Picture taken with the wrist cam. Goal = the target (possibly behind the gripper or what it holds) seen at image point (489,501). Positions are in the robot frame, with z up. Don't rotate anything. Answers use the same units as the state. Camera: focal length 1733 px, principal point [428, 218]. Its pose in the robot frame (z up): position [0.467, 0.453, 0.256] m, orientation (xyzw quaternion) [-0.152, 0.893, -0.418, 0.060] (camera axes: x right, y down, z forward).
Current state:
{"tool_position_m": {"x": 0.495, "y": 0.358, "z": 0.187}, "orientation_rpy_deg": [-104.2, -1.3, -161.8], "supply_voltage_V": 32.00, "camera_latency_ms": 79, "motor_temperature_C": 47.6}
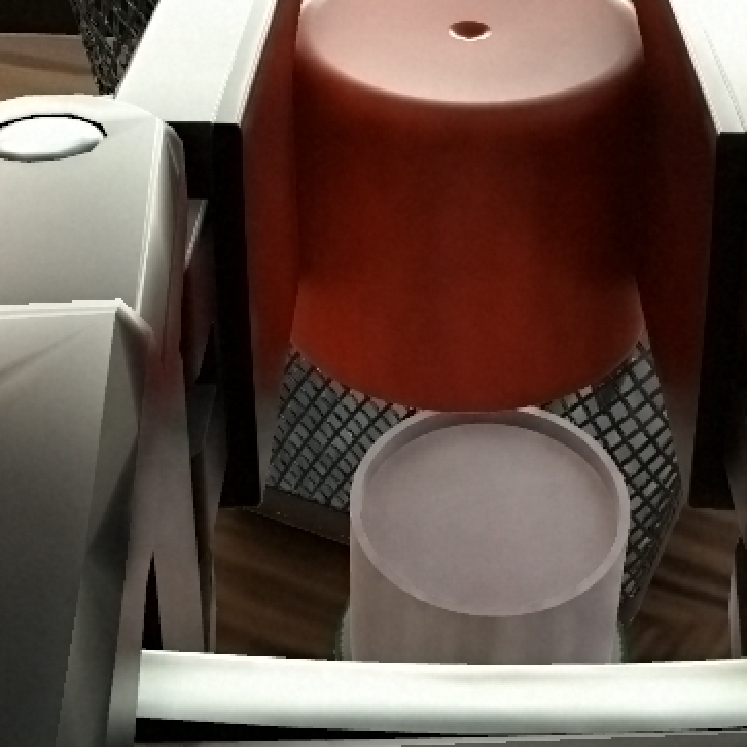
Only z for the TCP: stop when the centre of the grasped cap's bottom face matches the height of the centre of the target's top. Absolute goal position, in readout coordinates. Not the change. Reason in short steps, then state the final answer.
Now at {"x": 0.495, "y": 0.358, "z": 0.187}
Move by {"x": 0.000, "y": 0.000, "z": -0.026}
x: 0.495 + 0.000 = 0.495
y: 0.358 + 0.000 = 0.358
z: 0.187 - 0.026 = 0.161
Answer: {"x": 0.495, "y": 0.358, "z": 0.161}
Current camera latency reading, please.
79 ms
